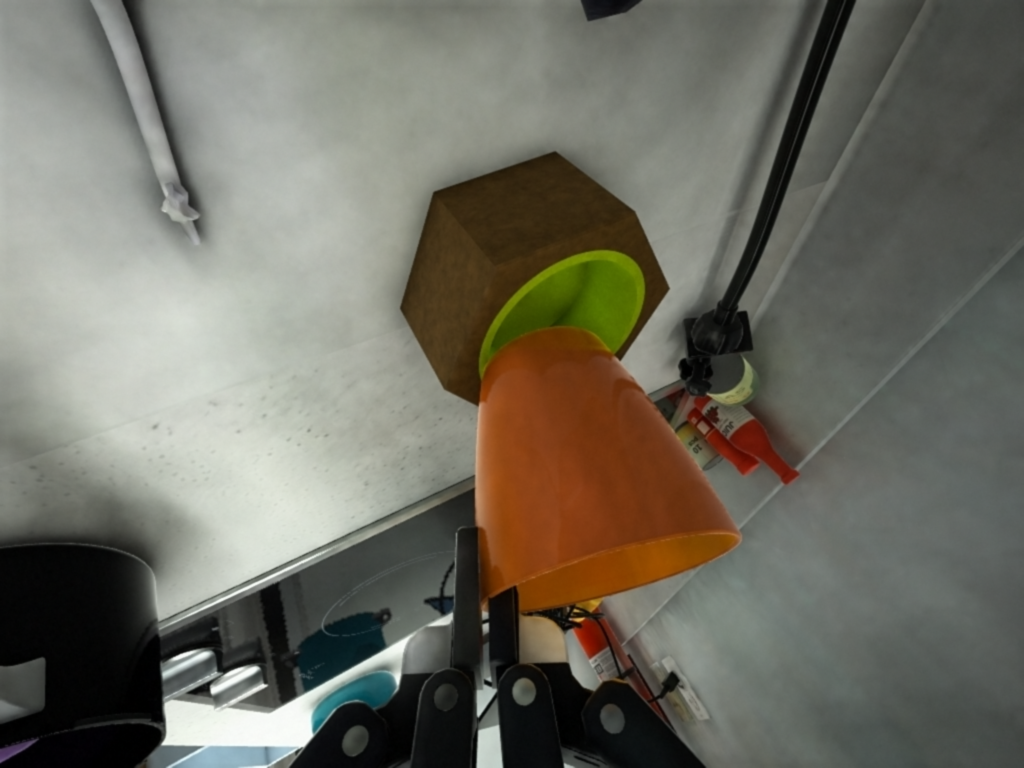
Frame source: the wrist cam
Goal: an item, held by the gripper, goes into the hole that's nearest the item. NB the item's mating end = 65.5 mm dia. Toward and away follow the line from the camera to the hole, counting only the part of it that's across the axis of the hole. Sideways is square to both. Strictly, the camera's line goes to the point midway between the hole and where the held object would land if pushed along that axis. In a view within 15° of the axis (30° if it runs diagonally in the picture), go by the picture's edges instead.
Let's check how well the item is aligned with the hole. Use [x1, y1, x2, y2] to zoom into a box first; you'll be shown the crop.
[390, 160, 840, 610]
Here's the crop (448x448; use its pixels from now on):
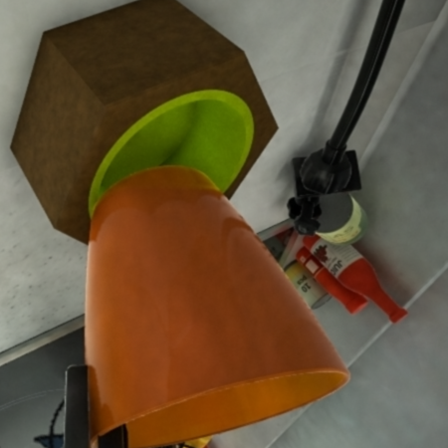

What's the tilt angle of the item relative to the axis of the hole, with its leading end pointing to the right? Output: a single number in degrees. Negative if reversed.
16

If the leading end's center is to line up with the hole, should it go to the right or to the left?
right

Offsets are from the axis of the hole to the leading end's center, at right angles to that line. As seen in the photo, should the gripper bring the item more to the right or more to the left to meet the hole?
It should bring it more to the right.
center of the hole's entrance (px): (174, 175)
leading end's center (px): (152, 206)
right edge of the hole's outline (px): (243, 120)
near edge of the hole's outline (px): (140, 128)
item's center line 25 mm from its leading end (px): (169, 260)
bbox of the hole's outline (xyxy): [97, 99, 245, 236]
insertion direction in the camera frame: [-0.46, -0.68, 0.56]
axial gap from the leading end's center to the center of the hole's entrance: 7.3 mm
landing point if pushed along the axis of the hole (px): (143, 194)
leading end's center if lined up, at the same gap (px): (184, 187)
